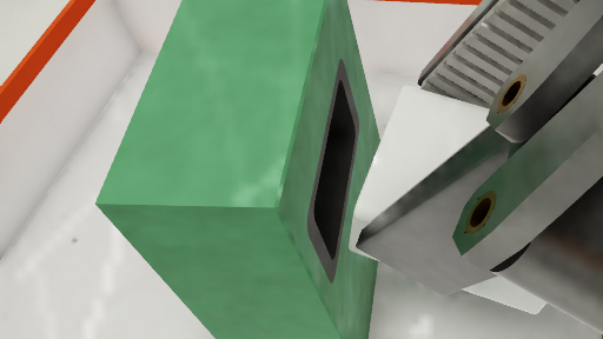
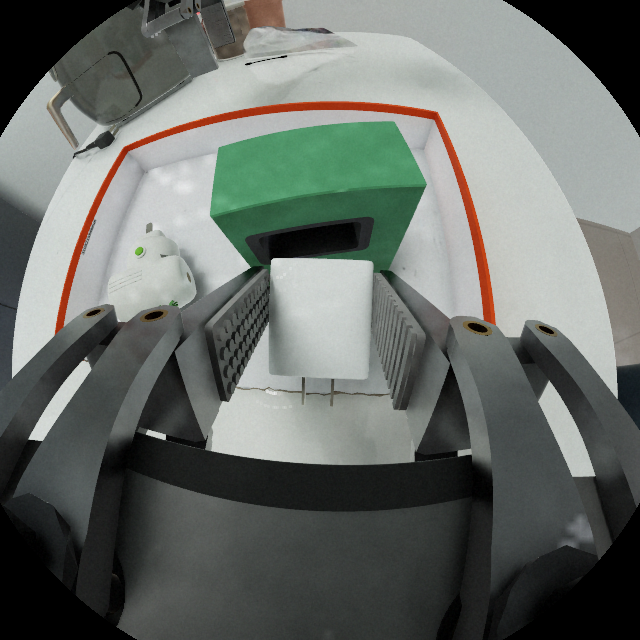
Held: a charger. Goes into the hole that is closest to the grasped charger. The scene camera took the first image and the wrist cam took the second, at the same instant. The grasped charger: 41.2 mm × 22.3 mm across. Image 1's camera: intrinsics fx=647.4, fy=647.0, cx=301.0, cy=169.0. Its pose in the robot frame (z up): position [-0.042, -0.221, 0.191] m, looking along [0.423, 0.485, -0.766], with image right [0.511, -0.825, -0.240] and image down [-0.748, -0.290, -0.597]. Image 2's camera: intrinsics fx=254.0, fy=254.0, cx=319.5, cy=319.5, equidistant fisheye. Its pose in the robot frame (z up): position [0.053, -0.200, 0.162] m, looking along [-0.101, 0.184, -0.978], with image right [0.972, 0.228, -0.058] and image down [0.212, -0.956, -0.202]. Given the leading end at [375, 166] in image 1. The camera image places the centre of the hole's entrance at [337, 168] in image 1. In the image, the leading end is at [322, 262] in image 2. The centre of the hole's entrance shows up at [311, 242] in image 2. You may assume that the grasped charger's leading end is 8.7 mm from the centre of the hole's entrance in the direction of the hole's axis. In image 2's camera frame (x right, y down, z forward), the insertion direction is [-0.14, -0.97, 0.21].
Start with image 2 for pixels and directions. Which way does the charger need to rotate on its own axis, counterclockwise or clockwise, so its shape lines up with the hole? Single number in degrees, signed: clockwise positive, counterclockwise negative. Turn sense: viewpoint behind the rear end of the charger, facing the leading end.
0
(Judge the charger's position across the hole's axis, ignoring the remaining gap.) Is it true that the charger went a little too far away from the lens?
Yes
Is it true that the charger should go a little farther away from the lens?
No
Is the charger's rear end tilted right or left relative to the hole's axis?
left
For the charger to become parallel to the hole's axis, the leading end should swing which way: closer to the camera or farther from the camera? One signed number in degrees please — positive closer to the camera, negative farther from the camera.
-15
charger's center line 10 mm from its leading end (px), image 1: [413, 178]
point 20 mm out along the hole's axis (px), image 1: [417, 168]
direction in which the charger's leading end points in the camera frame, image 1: [-0.93, -0.30, 0.19]
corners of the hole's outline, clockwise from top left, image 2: [256, 238], [362, 221], [358, 248], [270, 261]
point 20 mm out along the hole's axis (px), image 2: [317, 285]
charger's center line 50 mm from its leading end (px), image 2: [318, 377]
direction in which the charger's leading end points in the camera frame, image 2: [0.04, -1.00, -0.06]
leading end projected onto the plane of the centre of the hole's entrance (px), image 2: [320, 245]
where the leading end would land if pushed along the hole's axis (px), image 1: [341, 165]
